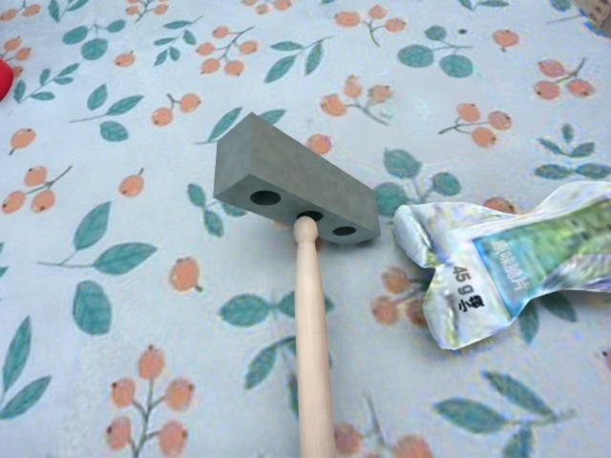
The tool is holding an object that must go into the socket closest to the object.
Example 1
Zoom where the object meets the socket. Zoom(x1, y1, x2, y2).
zoom(220, 180, 360, 320)
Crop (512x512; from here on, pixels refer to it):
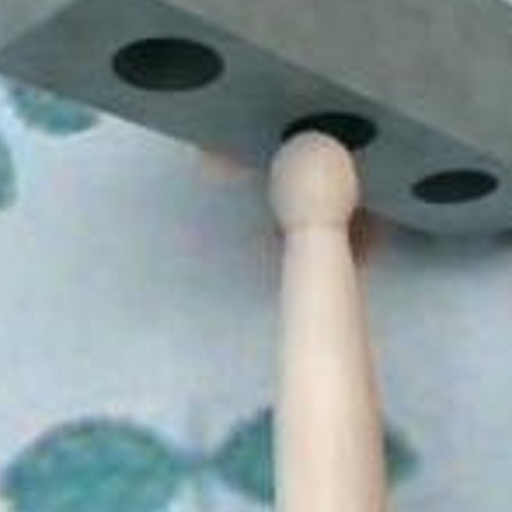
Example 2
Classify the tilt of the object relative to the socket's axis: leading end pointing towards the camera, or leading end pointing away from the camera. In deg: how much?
towards, 5.5°
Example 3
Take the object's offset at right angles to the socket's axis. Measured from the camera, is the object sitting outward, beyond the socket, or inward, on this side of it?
Inward
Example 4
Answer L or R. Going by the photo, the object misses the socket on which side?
L
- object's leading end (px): (310, 134)
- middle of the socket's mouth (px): (329, 134)
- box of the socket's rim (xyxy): [280, 112, 377, 155]
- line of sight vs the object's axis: 70.0°
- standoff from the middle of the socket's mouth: 2.8 mm
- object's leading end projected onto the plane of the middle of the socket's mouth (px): (309, 118)
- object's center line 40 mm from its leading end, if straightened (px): (324, 387)
